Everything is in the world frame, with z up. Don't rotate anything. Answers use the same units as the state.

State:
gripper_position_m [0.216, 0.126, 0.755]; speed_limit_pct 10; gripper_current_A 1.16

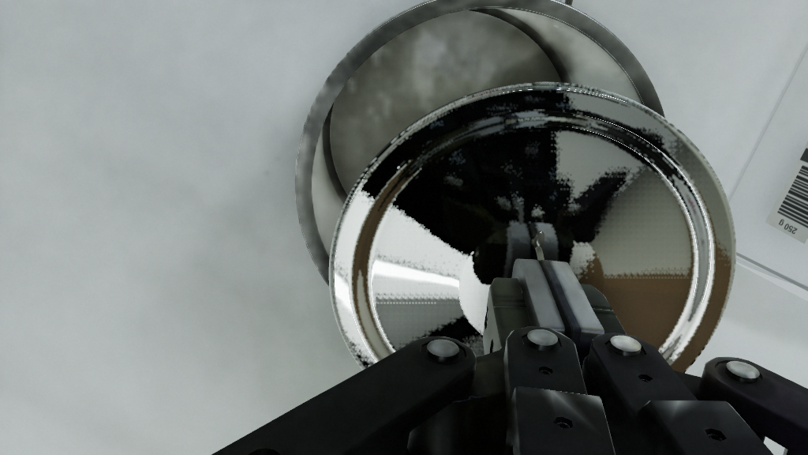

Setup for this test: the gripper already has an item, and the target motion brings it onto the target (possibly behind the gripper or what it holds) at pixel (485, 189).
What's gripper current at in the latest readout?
1.16 A
